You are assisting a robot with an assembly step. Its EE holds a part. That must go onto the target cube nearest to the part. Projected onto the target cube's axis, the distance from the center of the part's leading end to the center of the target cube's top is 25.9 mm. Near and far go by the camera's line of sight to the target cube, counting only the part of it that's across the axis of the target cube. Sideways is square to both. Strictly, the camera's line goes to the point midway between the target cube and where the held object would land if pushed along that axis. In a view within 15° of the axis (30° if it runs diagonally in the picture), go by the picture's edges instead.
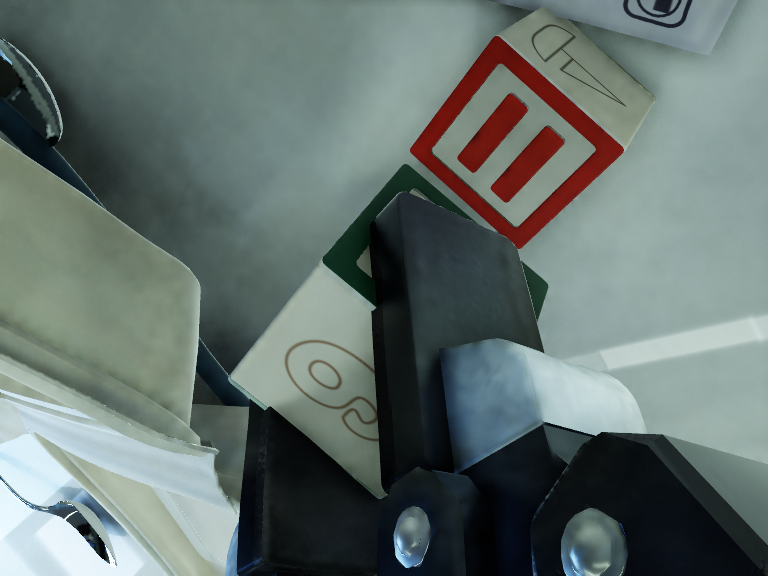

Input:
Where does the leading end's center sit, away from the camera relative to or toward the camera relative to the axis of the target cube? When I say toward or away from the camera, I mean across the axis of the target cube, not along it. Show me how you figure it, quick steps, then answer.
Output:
Leading end at (424, 278), target cube at (507, 151)
Gap along the axis ≈ 25.9 mm
Pushed straight on, it lands at (479, 214)
Its miss has a component of 66.5 px away from the camera
Scale that way ≈ 4.67 px/mm
Offset = 66.5 / 4.67 = 14.2 mm
Final answer: Away

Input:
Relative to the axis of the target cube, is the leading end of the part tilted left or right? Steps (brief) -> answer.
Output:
Leading end at (424, 278)
30 mm back along its center line: (353, 395)
If it were straight, that would be at (331, 386)
The difference has a component of 22.0 px right
At about 7.4 px/mm, that's 22.0 / 7.4 = 3.0 mm
Its rear end leans asin(3.0 / 30) = 6° that way, so its leading end points left
Final answer: Left

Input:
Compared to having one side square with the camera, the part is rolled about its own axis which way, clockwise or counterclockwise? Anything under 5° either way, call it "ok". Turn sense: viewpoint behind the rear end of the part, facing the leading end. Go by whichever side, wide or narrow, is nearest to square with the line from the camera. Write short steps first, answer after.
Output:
Across its leading end, its midline runs from (356, 222) to (490, 334)
Square to the camera, that would run from (349, 233) to (499, 324)
So it's rolled about 11° clockwise
Final answer: Clockwise

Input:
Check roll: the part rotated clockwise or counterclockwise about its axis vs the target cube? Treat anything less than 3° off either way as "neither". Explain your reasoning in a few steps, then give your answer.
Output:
Across its leading end, its midline runs from (356, 222) to (490, 334)
Matched to the target cube, that would run from (355, 224) to (491, 332)
So it's rolled about 1° clockwise
Final answer: neither

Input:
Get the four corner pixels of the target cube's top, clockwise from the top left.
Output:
(494, 32), (627, 150), (518, 252), (406, 151)

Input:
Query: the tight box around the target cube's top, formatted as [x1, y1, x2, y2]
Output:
[406, 32, 627, 252]

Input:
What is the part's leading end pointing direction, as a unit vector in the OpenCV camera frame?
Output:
[0.36, -0.53, 0.77]
